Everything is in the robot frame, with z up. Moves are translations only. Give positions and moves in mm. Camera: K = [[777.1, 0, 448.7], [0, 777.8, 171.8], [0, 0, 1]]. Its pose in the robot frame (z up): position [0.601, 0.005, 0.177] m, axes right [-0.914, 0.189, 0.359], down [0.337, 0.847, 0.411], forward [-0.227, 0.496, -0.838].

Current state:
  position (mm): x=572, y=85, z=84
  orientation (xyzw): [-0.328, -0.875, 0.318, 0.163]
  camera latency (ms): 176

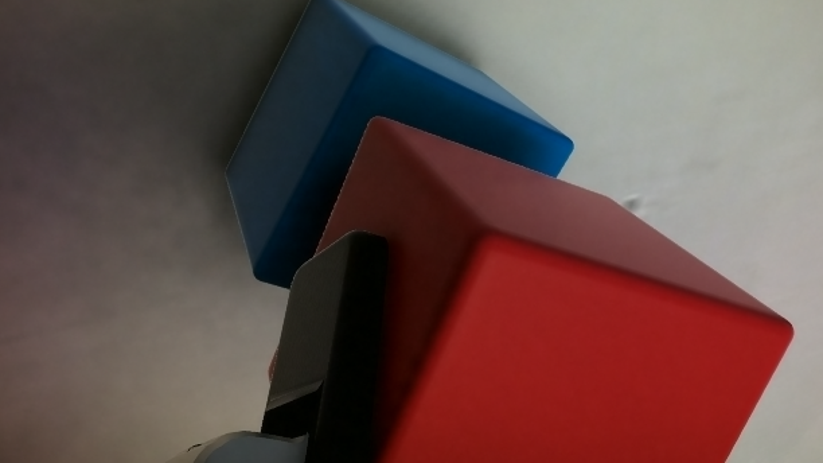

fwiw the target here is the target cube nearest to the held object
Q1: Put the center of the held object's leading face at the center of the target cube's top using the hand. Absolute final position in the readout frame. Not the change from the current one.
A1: x=569, y=81, z=67
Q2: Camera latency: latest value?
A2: 176 ms
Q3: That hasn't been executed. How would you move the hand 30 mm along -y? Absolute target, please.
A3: x=572, y=55, z=84
